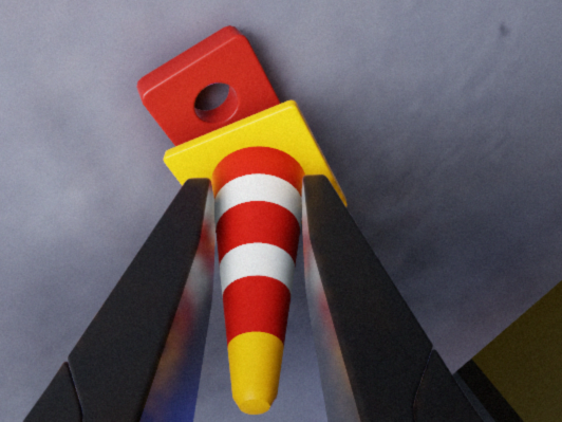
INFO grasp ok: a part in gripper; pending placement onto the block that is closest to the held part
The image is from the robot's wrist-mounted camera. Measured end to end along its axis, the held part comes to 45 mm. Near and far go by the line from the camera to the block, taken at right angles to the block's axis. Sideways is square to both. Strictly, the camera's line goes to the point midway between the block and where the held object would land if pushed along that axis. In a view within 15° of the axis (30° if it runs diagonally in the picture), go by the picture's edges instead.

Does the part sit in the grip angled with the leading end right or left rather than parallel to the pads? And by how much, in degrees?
0°
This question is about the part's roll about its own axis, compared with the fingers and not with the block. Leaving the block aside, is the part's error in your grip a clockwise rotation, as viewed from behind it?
No
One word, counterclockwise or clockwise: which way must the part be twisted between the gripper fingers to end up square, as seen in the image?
clockwise
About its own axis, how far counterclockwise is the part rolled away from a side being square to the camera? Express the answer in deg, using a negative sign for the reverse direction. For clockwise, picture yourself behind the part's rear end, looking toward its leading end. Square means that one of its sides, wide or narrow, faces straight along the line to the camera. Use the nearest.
27
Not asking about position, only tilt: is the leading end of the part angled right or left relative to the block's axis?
right
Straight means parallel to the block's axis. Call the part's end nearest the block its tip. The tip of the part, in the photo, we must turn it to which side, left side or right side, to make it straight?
left
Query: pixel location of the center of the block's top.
[236, 135]
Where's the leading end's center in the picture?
[259, 176]
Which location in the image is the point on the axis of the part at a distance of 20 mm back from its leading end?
[257, 253]
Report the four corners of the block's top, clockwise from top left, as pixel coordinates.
[135, 99], [242, 31], [313, 162], [231, 218]
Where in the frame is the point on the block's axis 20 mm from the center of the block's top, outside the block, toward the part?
[269, 186]
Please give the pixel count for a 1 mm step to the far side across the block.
3.5
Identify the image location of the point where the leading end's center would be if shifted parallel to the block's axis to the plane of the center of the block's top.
[233, 136]
